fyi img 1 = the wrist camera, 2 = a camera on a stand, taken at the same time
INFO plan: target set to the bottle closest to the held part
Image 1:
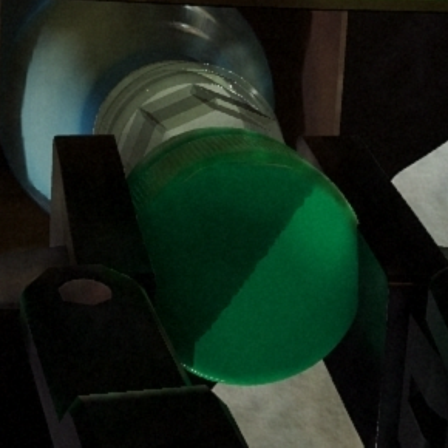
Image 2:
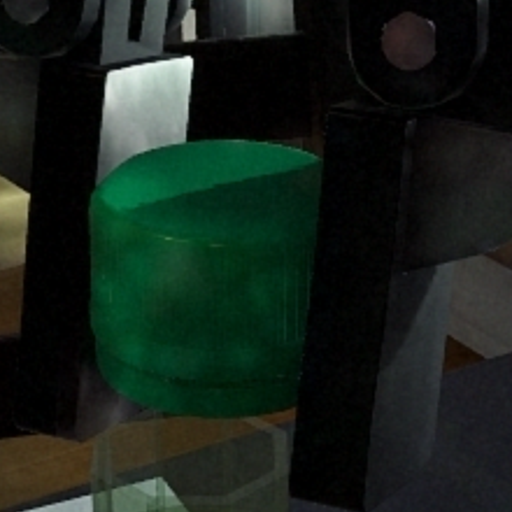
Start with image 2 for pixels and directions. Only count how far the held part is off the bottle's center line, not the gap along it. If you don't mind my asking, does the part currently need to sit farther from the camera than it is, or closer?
closer
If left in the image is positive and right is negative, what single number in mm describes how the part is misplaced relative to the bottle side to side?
-3.5 mm
